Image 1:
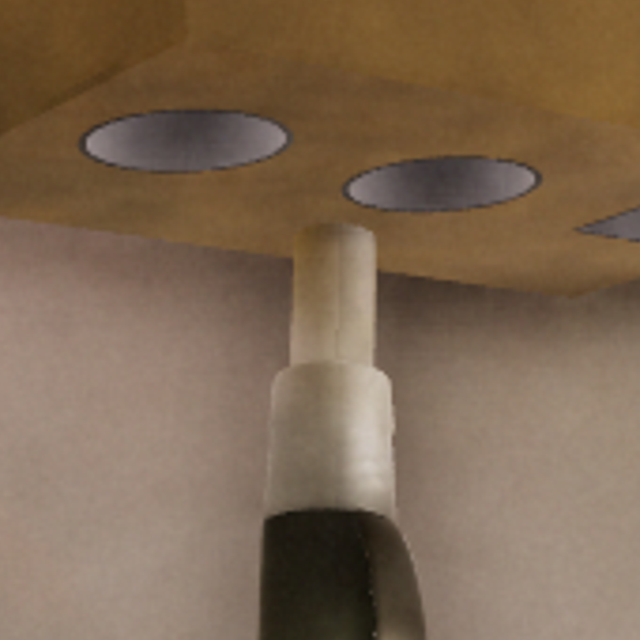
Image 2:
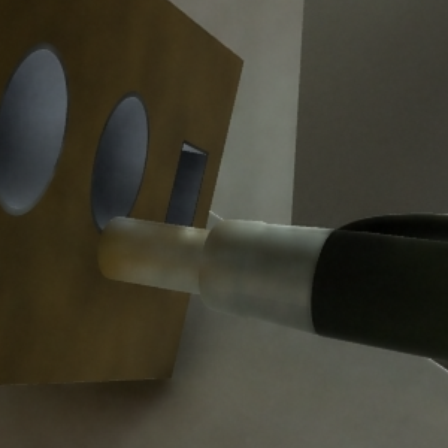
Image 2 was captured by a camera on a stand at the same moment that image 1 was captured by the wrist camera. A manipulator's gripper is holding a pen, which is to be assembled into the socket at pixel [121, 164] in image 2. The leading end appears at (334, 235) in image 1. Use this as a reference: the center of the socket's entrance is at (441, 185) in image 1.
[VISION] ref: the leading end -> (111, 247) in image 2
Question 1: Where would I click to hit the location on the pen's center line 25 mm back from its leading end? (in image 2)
(359, 287)

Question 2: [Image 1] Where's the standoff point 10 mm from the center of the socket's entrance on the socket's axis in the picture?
(449, 318)

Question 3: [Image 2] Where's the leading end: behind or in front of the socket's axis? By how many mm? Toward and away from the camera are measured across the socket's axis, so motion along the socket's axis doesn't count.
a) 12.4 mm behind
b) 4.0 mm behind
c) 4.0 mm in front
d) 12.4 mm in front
c

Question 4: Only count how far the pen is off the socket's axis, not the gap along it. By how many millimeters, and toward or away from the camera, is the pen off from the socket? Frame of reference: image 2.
4.0 mm toward the camera.

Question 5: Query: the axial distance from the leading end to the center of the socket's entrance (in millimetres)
2.3 mm

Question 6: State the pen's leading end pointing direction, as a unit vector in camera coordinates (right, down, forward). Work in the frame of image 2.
[-0.89, -0.15, 0.44]

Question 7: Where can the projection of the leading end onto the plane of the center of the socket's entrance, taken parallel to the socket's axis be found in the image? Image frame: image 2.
(89, 242)

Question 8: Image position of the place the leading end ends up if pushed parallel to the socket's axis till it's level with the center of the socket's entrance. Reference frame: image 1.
(333, 206)

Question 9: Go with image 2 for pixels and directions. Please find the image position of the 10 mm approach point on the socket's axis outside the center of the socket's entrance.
(215, 184)

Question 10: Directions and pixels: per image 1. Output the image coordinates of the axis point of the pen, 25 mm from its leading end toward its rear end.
(332, 562)

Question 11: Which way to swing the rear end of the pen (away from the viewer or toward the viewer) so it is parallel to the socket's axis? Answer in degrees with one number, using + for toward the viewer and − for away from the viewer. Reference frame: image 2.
-6

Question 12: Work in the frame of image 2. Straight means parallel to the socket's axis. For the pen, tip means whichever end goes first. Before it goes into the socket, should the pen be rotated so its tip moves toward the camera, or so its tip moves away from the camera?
It should be rotated so its tip moves toward the camera.

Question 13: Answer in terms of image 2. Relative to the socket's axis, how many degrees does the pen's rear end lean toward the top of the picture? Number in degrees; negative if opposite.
+3

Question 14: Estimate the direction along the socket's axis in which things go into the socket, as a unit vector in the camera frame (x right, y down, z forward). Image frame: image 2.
[-0.92, -0.21, 0.34]
